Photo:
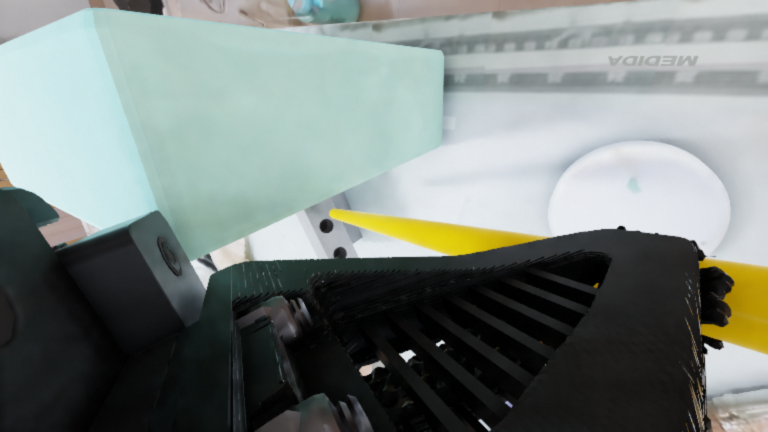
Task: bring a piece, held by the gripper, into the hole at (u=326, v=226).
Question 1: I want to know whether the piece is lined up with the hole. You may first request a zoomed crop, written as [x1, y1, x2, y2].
[280, 150, 380, 250]
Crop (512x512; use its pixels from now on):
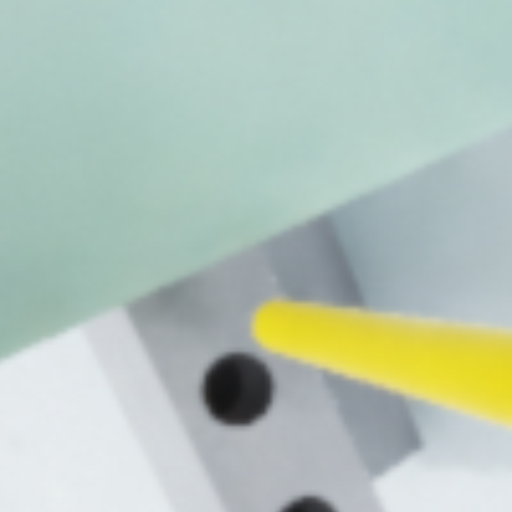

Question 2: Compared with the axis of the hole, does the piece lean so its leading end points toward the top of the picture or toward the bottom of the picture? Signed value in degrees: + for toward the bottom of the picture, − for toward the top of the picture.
-4

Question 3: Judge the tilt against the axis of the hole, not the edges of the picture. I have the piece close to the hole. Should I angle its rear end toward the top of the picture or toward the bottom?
Top

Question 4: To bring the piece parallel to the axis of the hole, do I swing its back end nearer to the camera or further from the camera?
Nearer
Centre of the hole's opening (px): (238, 389)
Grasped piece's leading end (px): (277, 325)
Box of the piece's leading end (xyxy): [252, 299, 301, 351]
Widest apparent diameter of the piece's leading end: 52 px
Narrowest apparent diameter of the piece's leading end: 49 px
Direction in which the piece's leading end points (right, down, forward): [-0.51, -0.09, 0.86]
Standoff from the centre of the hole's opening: 16.3 mm
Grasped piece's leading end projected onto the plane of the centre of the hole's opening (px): (239, 323)
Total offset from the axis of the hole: 8.5 mm
